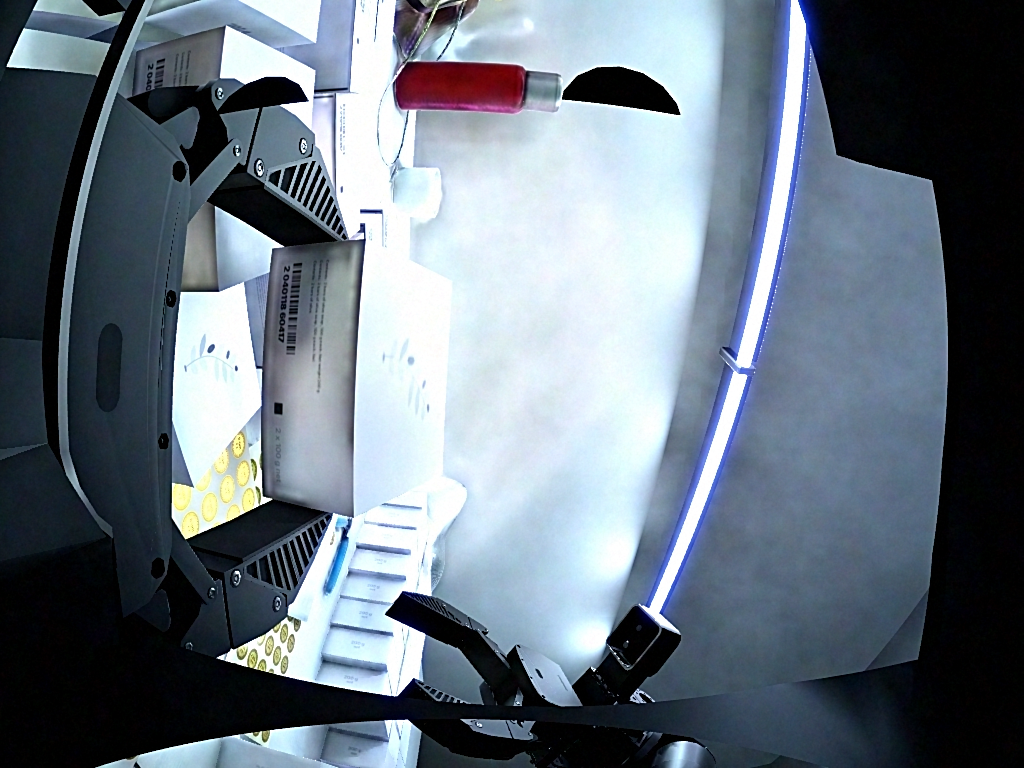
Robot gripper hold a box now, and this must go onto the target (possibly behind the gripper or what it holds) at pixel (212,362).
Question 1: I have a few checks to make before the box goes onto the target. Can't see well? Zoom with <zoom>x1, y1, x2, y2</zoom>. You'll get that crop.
<zoom>0, 100, 520, 620</zoom>
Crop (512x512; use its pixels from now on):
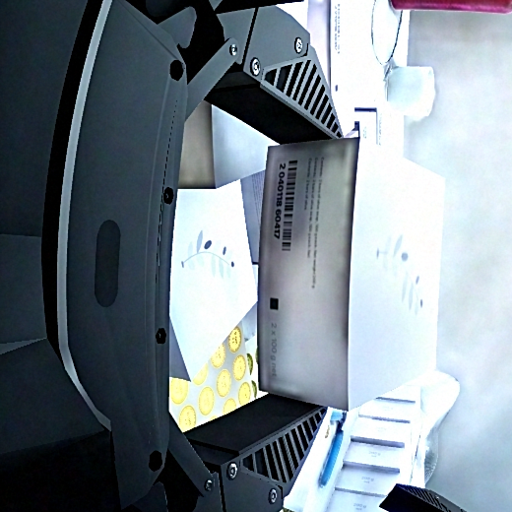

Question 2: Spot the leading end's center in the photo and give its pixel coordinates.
(318, 269)

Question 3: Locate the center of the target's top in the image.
(209, 258)

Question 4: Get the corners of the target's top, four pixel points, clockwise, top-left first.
(140, 196), (237, 146), (258, 299), (191, 383)

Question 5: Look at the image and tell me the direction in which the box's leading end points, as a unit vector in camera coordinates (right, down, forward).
[-0.97, -0.06, 0.24]

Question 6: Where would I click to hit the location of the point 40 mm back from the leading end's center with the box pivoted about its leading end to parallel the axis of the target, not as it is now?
(397, 275)

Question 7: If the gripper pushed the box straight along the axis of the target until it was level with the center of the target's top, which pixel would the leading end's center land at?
(202, 259)

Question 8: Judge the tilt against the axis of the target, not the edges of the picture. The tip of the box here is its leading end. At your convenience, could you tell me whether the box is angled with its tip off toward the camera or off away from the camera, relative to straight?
Away

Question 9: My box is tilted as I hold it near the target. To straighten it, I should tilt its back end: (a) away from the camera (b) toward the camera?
a

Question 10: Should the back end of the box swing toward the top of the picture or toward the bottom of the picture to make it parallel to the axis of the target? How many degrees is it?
down, 1°

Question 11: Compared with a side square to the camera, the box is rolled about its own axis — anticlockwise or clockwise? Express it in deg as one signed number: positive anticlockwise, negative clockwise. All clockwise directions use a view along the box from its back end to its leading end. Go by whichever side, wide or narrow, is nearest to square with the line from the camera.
2

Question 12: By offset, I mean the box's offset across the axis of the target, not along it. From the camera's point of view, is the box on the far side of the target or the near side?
The near side

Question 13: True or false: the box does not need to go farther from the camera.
False

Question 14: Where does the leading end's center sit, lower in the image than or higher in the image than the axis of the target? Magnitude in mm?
lower, 0.6 mm

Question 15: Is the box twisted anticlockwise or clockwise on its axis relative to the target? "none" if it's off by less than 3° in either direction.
clockwise

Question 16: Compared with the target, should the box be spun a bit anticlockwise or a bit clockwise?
anticlockwise
